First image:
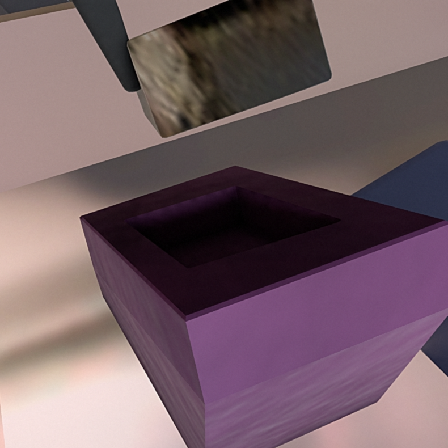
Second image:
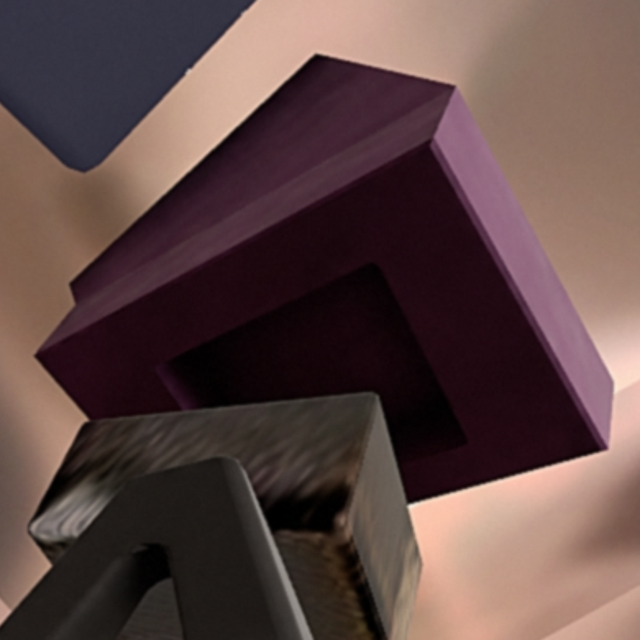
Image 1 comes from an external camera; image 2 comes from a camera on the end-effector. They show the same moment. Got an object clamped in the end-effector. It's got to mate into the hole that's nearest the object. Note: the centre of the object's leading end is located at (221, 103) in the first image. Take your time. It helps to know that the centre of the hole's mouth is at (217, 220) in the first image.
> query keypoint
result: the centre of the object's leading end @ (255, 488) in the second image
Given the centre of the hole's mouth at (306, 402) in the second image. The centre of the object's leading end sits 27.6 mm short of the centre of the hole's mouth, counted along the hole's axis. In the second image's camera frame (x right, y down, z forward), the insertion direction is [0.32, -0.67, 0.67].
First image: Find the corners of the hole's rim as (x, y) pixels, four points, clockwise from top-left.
(123, 220), (232, 184), (342, 220), (193, 273)
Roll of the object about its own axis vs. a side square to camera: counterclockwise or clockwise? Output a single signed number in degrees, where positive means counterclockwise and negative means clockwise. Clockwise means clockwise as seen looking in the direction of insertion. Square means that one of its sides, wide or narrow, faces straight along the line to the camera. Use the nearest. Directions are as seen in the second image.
36.0
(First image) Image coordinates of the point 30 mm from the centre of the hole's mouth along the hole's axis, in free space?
(192, 98)
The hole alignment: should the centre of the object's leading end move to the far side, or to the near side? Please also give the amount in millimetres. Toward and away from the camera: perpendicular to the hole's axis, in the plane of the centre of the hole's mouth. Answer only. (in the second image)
Far side, 6.1 mm
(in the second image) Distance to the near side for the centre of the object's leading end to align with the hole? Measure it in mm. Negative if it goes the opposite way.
-6.1
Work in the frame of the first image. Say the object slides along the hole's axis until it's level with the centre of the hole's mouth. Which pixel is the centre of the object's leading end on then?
(243, 217)
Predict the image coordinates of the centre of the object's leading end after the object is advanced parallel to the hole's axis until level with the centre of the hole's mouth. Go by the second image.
(309, 372)
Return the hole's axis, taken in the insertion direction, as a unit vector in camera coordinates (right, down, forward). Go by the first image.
[0.26, 0.92, 0.29]
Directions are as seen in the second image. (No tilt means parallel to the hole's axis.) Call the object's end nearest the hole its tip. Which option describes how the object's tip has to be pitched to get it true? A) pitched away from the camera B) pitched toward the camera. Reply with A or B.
A
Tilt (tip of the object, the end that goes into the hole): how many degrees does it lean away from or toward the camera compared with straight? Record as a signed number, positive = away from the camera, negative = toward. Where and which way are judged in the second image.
-4.8°
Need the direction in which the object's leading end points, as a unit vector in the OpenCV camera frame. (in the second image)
[0.30, -0.74, 0.60]
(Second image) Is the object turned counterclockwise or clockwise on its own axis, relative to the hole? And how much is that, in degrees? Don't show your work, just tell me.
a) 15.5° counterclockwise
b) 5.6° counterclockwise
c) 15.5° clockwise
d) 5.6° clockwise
c
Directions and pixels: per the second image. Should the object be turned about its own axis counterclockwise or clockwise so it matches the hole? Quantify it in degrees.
Counterclockwise, 15.5°
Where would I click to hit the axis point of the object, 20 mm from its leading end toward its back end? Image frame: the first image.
(195, 13)
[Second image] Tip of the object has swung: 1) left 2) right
1
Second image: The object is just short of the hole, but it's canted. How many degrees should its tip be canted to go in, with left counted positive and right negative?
-2.8°
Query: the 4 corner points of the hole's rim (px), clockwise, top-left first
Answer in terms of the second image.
(142, 370), (373, 260), (486, 438), (255, 509)
